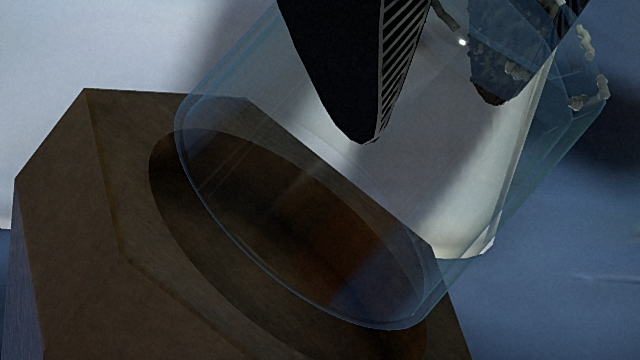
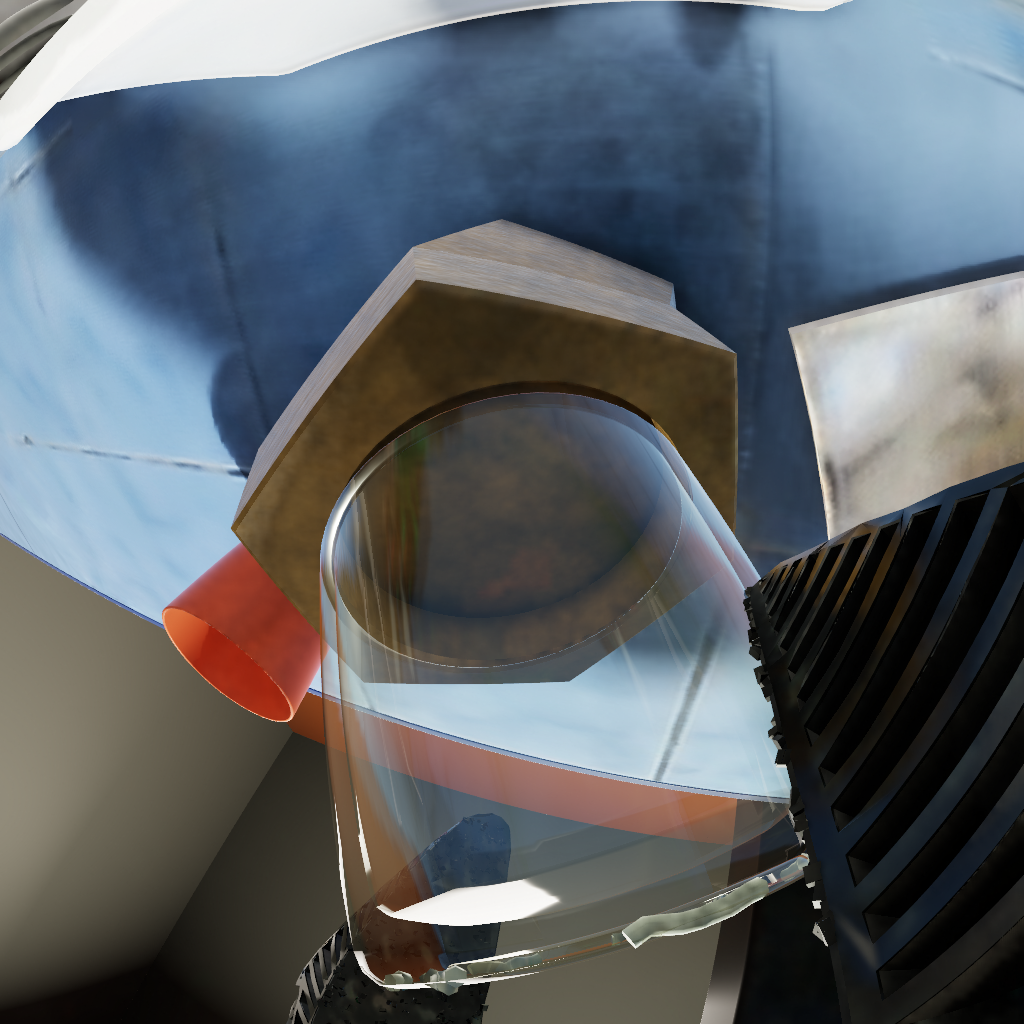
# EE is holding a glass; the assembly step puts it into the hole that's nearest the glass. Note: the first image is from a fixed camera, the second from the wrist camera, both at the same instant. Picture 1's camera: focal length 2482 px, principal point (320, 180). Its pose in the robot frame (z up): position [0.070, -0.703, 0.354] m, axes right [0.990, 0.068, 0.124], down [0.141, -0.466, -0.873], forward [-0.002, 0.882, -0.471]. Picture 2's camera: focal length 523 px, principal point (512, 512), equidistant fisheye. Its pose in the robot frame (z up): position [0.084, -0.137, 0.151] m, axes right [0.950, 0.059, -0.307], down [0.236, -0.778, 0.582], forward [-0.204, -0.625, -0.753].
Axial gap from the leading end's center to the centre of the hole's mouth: 9 mm
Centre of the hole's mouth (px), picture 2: (519, 551)

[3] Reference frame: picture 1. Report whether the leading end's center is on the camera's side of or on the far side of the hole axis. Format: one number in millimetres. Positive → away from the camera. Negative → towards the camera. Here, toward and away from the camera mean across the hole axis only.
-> 4

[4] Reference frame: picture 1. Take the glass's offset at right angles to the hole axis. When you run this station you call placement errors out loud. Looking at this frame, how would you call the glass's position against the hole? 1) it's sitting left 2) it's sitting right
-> 1
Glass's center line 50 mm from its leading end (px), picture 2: (595, 816)
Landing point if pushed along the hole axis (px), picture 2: (508, 535)
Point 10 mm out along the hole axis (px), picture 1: (316, 219)
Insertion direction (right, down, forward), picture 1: [-0.58, 0.70, 0.41]

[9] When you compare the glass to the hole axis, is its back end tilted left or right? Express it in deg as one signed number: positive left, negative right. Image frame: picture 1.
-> -2
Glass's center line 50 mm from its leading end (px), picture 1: (442, 55)
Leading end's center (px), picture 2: (516, 565)

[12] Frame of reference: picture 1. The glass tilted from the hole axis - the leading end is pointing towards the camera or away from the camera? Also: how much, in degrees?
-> Away, 1°
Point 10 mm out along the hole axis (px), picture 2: (529, 585)
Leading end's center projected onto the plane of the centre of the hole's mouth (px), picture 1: (283, 233)
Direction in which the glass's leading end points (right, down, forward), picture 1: [-0.60, 0.67, 0.43]
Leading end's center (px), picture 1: (305, 207)
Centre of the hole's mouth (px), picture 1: (290, 249)
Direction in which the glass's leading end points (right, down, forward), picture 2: [-0.21, -0.64, 0.74]

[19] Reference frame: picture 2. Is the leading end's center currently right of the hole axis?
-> No
